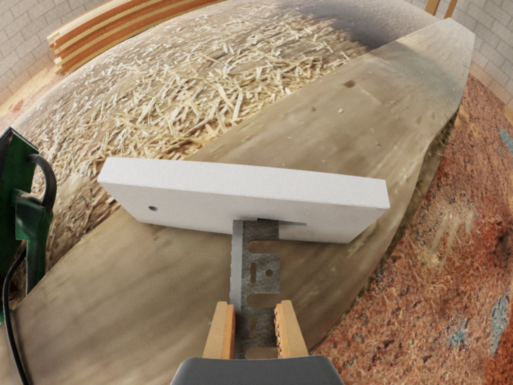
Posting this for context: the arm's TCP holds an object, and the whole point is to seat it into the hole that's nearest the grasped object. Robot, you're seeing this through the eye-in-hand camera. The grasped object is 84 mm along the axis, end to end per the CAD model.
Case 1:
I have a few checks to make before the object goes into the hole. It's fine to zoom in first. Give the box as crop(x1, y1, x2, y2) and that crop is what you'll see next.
crop(130, 120, 370, 360)
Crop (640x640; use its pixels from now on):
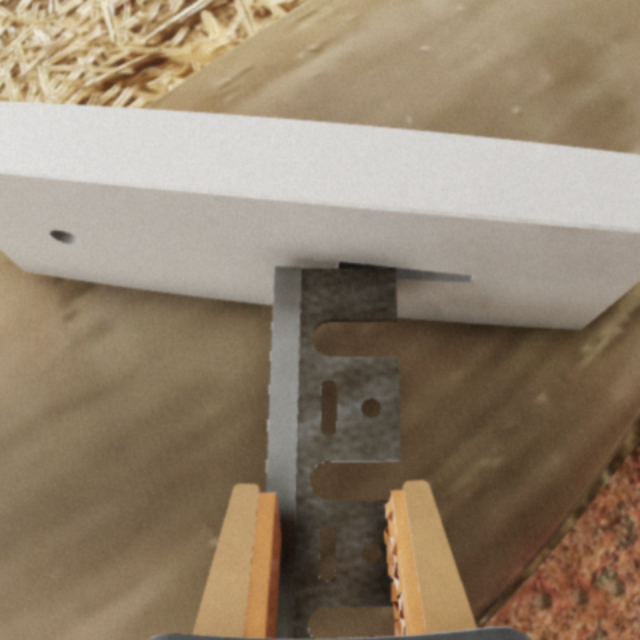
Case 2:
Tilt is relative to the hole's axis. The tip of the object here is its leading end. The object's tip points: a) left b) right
a
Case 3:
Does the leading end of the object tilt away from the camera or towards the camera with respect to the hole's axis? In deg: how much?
0 deg
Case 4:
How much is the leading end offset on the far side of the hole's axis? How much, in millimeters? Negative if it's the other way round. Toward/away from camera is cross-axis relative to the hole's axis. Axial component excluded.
-6.0
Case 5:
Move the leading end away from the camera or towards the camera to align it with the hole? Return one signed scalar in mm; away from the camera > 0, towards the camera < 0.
6.0
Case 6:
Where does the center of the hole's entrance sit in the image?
(405, 274)
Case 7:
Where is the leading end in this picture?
(334, 269)
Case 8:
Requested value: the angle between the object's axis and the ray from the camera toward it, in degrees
68 deg
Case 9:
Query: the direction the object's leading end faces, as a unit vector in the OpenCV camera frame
[0.01, -0.88, 0.48]
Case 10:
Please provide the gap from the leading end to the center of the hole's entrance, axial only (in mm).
2.6 mm
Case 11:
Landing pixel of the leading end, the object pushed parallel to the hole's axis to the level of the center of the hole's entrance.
(336, 258)
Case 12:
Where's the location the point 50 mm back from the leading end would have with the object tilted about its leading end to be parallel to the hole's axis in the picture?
(307, 520)
